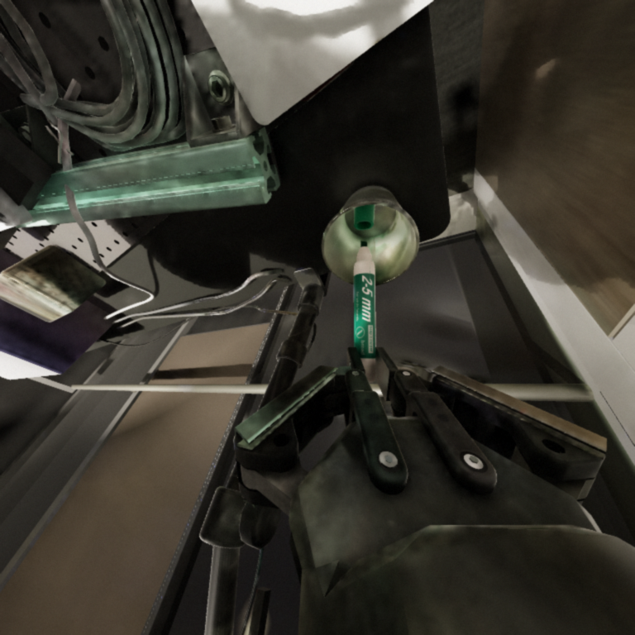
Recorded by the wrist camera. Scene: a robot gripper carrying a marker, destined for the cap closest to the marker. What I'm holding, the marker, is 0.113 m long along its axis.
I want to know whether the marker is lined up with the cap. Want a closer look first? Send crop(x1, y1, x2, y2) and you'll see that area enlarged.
crop(320, 200, 420, 300)
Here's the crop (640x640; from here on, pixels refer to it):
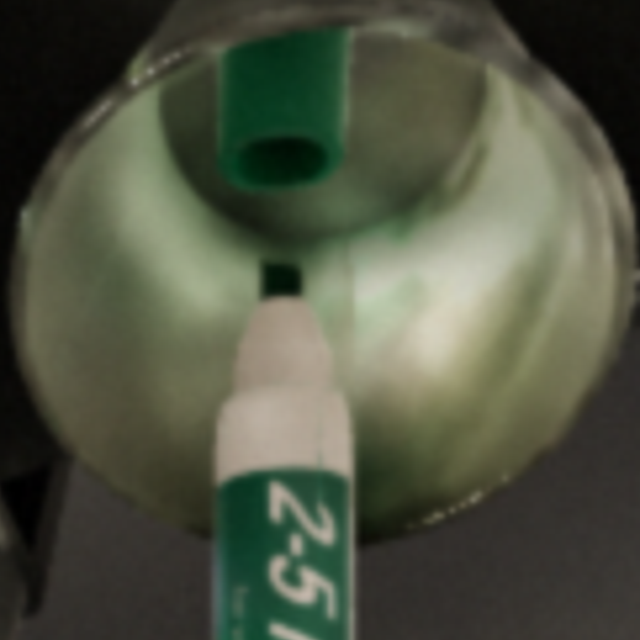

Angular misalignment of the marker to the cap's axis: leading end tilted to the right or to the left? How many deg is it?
left, 1 degree

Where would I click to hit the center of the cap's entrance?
(279, 162)

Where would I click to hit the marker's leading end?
(276, 261)

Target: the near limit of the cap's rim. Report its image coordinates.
(280, 136)

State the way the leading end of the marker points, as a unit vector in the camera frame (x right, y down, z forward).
[0.02, -0.99, 0.14]

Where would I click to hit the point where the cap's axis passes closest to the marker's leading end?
(278, 262)

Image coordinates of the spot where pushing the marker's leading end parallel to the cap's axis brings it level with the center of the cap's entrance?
(278, 161)
